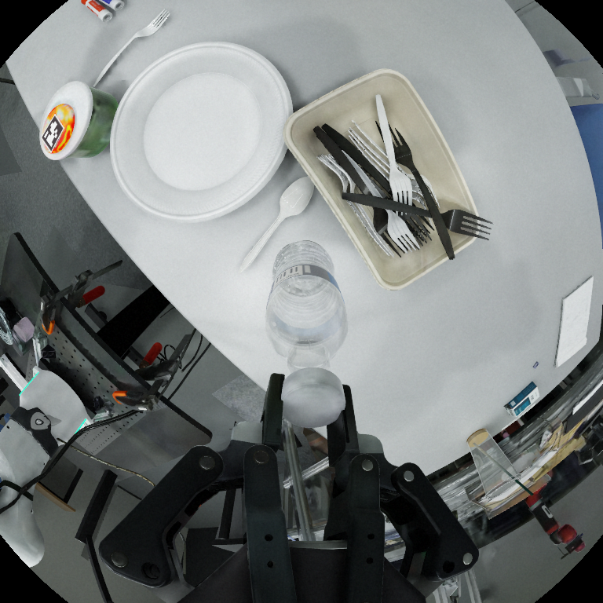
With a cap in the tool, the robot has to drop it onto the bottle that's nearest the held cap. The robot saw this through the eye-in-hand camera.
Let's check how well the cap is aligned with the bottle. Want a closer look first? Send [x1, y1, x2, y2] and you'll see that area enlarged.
[220, 290, 370, 440]
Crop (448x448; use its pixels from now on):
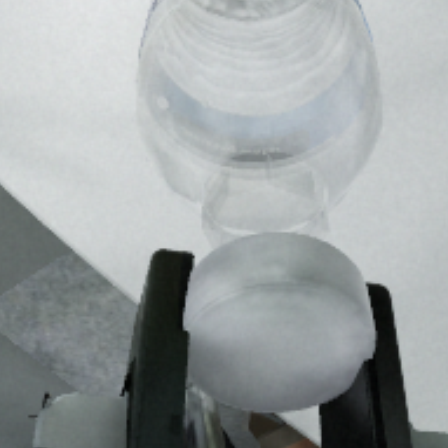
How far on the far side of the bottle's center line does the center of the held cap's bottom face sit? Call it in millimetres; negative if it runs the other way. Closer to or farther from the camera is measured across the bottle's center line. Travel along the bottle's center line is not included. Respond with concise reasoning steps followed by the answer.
Leading end at (274, 300), bottle at (267, 230)
Gap along the axis ≈ 25.7 mm
Pushed straight on, it lands at (268, 204)
Its miss has a component of 25.7 px nearer to the camera
Scale that way ≈ 4.16 px/mm
Offset = 25.7 / 4.16 = 6.2 mm
Answer: -6.2
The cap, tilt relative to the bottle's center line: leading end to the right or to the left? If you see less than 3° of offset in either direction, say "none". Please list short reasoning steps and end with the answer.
Leading end at (274, 300)
10 mm back along its center line: (276, 345)
If it were straight, that would be at (276, 346)
The difference has a component of 0.1 px to the left
At about 6.72 px/mm, that's 0.1 / 6.72 = 0.0 mm
Its back end leans asin(0.0 / 10) = 0° that way
Answer: none
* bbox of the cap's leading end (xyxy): [180, 228, 366, 362]
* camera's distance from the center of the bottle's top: 15.0 cm
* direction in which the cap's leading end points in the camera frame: [-0.01, -0.40, 0.91]
